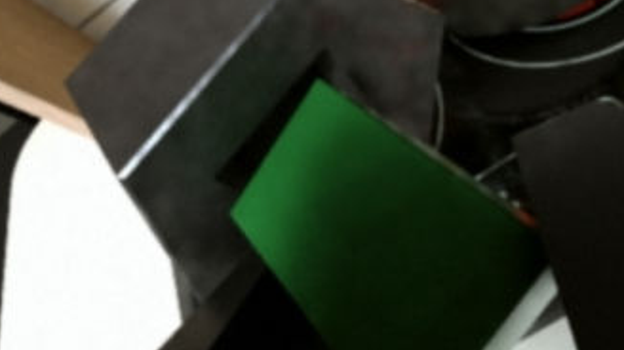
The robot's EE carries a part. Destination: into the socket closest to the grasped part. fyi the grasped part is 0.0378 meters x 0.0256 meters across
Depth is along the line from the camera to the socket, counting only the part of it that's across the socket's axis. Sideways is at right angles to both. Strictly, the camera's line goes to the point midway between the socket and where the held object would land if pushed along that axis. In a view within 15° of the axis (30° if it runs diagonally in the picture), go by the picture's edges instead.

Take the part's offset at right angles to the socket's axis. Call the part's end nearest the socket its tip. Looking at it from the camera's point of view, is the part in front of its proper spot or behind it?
behind

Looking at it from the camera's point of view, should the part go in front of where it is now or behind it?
front

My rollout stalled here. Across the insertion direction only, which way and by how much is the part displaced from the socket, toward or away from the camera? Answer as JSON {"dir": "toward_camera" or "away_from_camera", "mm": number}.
{"dir": "away_from_camera", "mm": 1.9}

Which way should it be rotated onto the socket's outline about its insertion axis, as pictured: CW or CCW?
CW
